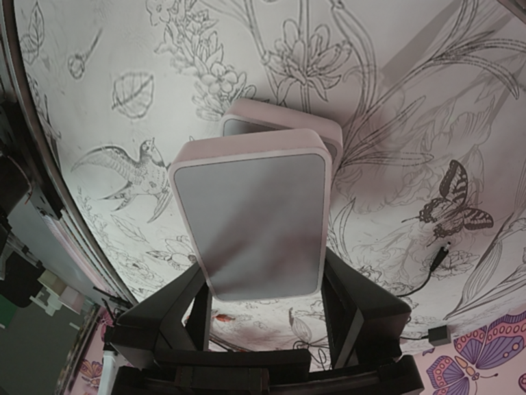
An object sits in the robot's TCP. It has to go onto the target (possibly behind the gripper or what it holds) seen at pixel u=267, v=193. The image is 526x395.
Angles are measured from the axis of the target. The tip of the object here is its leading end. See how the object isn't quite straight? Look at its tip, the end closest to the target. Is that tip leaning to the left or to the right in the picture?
Left
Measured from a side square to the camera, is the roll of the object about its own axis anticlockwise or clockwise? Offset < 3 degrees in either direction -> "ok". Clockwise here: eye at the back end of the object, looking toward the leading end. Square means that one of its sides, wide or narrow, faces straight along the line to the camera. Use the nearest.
anticlockwise
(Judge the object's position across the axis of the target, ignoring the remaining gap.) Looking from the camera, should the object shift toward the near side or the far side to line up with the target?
Far side
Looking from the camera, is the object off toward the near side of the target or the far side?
Near side
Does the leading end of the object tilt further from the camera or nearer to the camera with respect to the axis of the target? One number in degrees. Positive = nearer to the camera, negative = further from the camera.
-14
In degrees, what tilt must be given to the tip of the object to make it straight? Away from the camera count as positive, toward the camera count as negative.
-14°
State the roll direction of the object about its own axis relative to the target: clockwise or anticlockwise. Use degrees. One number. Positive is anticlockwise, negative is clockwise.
+15
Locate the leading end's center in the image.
(258, 217)
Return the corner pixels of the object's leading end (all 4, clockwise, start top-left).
(177, 141), (319, 126), (314, 268), (218, 276)
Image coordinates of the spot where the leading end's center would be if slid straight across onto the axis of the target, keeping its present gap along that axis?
(258, 222)
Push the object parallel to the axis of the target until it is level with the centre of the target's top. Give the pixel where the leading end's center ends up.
(267, 188)
